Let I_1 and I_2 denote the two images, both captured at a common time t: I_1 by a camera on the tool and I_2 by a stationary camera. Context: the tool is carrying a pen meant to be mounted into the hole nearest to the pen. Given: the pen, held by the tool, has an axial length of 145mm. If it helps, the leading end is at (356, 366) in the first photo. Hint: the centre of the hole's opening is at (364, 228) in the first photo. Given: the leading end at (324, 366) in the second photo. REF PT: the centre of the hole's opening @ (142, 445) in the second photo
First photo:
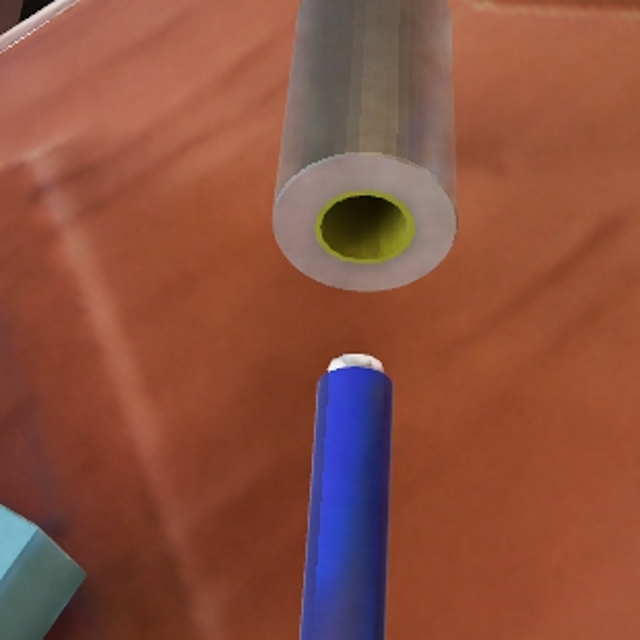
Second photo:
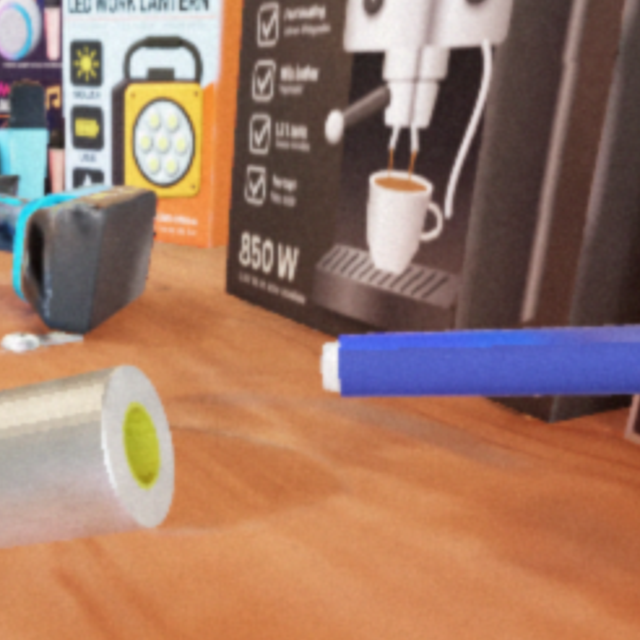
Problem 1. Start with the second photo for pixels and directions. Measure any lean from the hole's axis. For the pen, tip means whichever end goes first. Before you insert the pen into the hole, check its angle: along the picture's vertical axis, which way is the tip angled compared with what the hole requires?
Up
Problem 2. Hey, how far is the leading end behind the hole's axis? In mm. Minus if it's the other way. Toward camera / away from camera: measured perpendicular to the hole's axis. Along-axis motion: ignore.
-2
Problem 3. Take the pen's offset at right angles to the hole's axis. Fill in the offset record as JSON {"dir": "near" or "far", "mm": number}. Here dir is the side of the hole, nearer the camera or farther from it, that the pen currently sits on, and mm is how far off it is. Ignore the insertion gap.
{"dir": "near", "mm": 2}
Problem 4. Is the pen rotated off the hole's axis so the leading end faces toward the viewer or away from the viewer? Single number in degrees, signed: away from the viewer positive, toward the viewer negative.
-2
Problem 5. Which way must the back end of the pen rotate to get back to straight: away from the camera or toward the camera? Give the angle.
Toward the camera, 2°
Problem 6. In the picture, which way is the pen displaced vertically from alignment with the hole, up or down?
Up
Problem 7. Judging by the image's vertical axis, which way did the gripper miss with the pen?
Up
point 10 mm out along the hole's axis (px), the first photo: (361, 276)
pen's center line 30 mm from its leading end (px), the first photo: (342, 599)
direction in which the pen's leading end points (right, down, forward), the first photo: [0.08, -0.89, 0.45]
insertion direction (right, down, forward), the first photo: [0.07, -0.80, 0.59]
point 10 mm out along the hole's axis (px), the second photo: (197, 436)
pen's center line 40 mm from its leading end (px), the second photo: (614, 361)
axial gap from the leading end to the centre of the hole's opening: 33 mm
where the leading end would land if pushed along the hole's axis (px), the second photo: (128, 403)
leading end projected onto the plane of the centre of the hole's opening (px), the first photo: (364, 189)
